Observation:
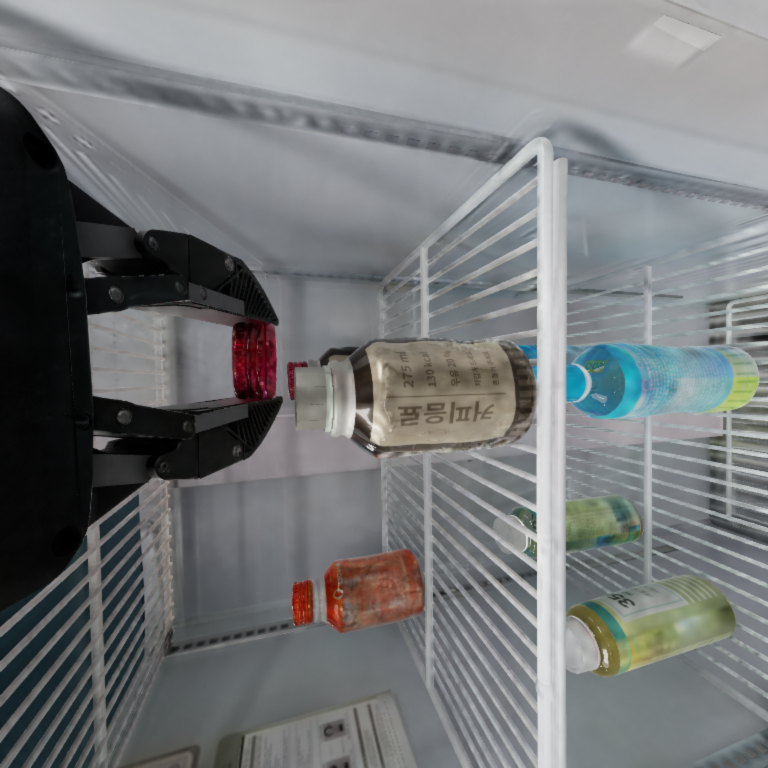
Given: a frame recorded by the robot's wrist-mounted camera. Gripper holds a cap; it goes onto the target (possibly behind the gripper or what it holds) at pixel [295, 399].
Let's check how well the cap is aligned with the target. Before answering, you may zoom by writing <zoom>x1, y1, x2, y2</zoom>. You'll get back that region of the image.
<zoom>180, 280, 390, 490</zoom>
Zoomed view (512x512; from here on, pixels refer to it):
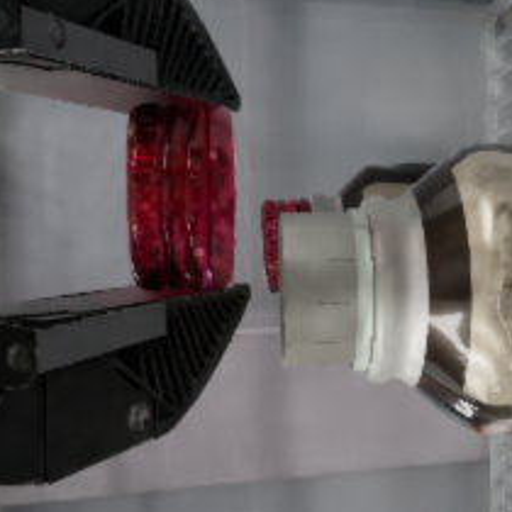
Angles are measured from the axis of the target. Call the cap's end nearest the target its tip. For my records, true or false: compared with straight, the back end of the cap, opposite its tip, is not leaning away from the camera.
True
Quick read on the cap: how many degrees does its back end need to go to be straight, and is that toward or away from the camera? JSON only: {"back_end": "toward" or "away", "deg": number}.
{"back_end": "away", "deg": 4}
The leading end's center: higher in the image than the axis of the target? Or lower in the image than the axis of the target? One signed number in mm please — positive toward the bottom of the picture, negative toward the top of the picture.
-19.7
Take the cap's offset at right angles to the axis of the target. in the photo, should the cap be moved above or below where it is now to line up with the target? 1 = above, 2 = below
2
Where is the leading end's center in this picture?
x=232, y=198
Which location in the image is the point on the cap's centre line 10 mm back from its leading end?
x=181, y=198
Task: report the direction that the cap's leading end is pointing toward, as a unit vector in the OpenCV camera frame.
[0.94, -0.02, 0.35]
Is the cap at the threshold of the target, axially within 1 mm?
No
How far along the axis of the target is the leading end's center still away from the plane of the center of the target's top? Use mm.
9.5 mm
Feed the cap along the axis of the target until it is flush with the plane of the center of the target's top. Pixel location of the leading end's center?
x=279, y=198
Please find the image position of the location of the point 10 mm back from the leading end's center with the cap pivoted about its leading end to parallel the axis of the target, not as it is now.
x=181, y=198
